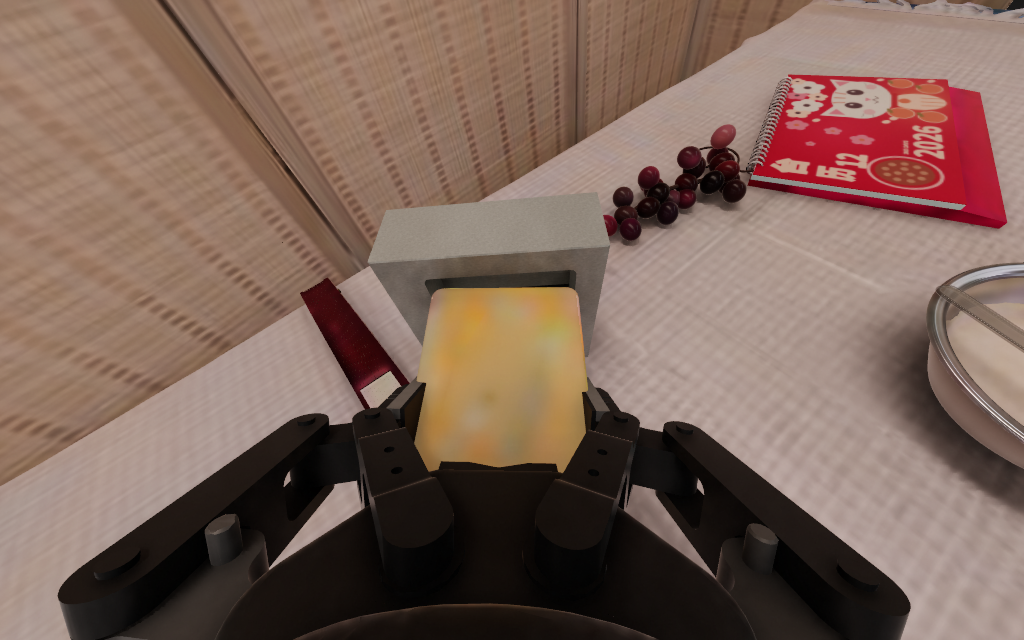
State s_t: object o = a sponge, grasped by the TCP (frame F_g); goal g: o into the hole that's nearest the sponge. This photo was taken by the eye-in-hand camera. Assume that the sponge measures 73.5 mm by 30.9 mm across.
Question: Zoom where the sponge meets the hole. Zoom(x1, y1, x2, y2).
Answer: zoom(330, 230, 640, 540)
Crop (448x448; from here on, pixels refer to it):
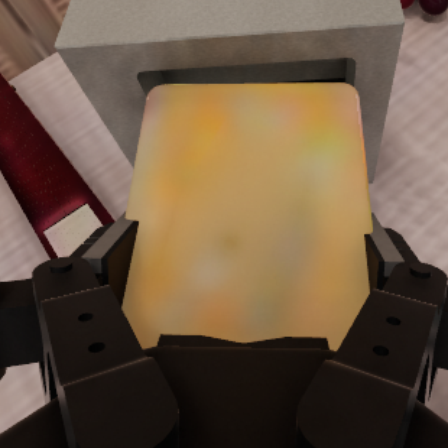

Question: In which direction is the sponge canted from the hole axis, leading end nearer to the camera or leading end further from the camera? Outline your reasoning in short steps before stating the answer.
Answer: Leading end at [254, 105]
50 mm back along its center line: [249, 235]
If it were straight, that would be at [252, 231]
The difference has a component of 4.3 px further from the camera
At about 1.23 px/mm, that's 4.3 / 1.23 = 3.5 mm
Its back end leans asin(3.5 / 50) = 4° that way, so its leading end points nearer to the camera
Answer: nearer

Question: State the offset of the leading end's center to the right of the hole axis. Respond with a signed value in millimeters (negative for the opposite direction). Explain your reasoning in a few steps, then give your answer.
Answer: Leading end at [254, 105], hole at [249, 96]
Gap along the axis ≈ 3.6 mm
Pushed straight in, it lands at [254, 97]
Its miss has a component of 5.2 px to the right
Scale that way ≈ 2.64 px/mm
Offset = 5.2 / 2.64 = 2.0 mm
Answer: 2.0

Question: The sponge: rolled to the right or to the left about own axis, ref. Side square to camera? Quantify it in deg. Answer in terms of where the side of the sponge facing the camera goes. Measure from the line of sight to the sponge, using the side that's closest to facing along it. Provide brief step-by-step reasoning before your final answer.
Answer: Across its leading end, its midline runs from [158, 106] to [352, 104]
Square to the camera, that would run from [156, 101] to [351, 108]
So it's rolled about 5° to the left
Answer: left, 5 degrees

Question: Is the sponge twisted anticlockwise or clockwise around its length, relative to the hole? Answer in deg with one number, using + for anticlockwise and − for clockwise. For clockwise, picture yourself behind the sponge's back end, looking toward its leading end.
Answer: -3

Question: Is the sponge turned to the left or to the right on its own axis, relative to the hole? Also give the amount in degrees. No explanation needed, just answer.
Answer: right, 3 degrees
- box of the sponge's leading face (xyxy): [155, 79, 351, 126]
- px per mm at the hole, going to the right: 2.6
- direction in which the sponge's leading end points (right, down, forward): [0.02, -0.86, 0.51]
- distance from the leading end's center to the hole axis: 2.0 mm
